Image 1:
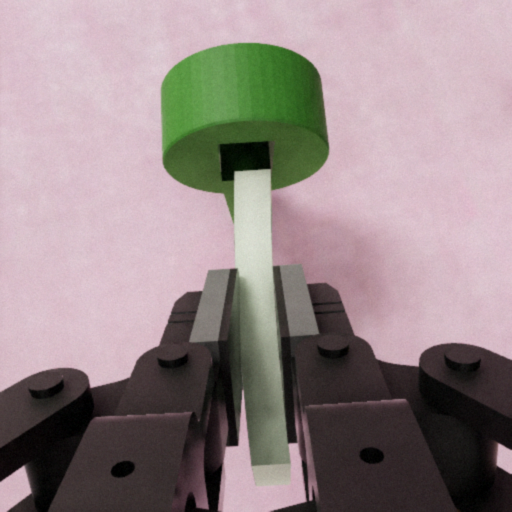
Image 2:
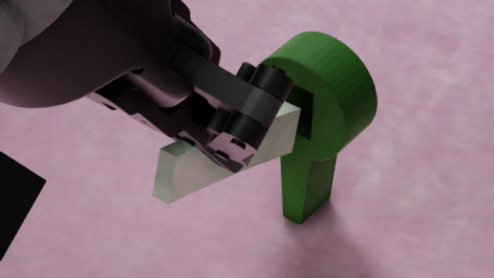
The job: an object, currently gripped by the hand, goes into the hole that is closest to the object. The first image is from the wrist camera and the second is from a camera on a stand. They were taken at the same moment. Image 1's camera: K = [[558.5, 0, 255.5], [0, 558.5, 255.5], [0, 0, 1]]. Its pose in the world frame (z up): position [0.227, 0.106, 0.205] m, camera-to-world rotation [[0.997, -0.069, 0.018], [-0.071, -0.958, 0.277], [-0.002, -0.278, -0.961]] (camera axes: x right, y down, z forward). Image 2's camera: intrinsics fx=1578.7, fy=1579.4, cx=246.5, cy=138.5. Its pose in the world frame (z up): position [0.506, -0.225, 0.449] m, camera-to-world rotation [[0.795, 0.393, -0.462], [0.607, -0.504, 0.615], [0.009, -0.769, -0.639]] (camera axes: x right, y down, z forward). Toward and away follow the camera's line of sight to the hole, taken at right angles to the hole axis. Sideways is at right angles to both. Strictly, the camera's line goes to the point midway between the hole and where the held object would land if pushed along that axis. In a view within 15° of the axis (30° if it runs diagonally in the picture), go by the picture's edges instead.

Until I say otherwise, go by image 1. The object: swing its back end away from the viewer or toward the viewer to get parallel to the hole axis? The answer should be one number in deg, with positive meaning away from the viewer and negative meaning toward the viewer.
+18

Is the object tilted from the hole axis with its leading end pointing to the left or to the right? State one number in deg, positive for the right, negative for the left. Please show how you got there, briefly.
Leading end at (254, 193)
50 mm back along its center line: (264, 358)
If it were straight, that would be at (267, 373)
The difference has a component of 2.2 px to the left
At about 4.08 px/mm, that's 2.2 / 4.08 = 0.5 mm
Its back end leans asin(0.5 / 50) = 1° that way, so its leading end points to the right
Answer: +1

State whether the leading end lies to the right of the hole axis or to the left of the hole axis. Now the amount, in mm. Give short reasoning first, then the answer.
Leading end at (254, 193), hole at (246, 162)
Gap along the axis ≈ 8.8 mm
Pushed straight in, it lands at (251, 164)
Its miss has a component of 5.3 px to the right
Scale that way ≈ 3.51 px/mm
Offset = 5.3 / 3.51 = 1.5 mm
Answer: 1.5 mm right

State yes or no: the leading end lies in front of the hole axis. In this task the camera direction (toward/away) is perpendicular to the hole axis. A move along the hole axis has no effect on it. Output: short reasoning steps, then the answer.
Image 1: leading end at (254, 193), hole at (246, 162)
Image 2: leading end at (286, 126), hole at (296, 110)
Let g be the gap along the axis, d the offset away from image 1's camera, and s the offset to the right in image 1
s ≈ 1.5 mm
In image 1 it looks 8.7 mm out along the axis: 0.9 g + 0.43 d = 8.7
In image 2 it looks 2.2 mm across the axis (down is positive): 0.59 d + 0.8 s = 2.2
Solving: g = 8.9 mm, d = 1.7 mm
Answer: No

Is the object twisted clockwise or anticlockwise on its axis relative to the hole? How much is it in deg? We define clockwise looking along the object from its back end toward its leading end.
2° anticlockwise

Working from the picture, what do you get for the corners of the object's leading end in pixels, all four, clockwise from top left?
(234, 171), (270, 168), (272, 212), (239, 214)

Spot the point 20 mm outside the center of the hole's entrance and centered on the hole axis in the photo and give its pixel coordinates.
(251, 229)

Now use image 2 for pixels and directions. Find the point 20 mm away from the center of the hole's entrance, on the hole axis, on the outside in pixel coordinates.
(266, 135)

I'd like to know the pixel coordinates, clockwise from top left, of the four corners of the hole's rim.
(282, 78), (313, 93), (310, 140), (280, 125)

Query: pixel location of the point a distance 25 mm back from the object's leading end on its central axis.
(248, 141)

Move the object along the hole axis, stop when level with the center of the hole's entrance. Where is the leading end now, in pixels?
(299, 114)
